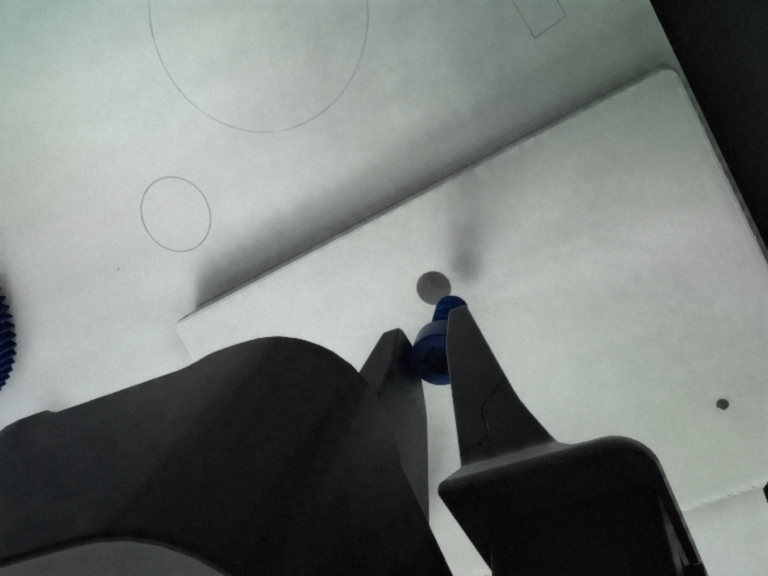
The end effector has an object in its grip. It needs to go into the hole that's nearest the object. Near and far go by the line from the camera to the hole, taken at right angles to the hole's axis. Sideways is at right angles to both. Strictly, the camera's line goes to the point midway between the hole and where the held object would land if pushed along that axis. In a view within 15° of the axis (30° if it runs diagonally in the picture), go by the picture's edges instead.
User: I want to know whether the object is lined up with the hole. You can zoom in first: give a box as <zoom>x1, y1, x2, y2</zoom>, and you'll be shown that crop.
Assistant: <zoom>380, 220, 520, 360</zoom>
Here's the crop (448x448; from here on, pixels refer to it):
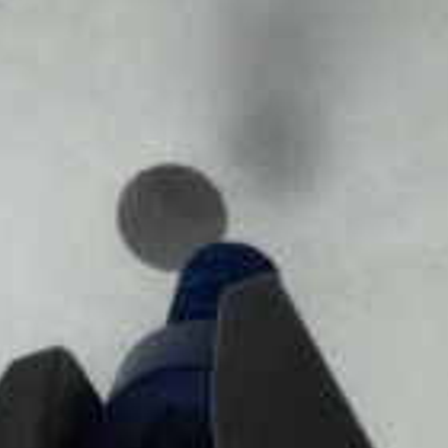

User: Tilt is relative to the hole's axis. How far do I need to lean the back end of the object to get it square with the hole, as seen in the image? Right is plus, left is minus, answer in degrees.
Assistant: -5.0°

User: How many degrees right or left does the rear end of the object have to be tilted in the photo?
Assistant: 5.0° left.

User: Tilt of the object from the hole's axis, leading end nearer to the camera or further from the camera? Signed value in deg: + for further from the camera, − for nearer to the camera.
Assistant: -2.2

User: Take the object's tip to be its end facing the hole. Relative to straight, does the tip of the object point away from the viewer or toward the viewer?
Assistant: toward

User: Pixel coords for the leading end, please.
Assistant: (231, 287)

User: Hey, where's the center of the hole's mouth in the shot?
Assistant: (171, 218)

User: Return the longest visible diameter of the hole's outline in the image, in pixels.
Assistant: 110 px

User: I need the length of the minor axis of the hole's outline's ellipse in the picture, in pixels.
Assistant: 103 px

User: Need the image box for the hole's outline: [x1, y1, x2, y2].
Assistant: [117, 164, 226, 271]

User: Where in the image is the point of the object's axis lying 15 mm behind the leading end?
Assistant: (208, 366)

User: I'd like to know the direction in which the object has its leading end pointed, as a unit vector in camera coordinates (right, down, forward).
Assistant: [0.18, -0.36, 0.91]

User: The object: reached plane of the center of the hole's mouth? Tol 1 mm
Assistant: no

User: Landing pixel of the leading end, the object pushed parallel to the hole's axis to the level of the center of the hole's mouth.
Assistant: (248, 255)
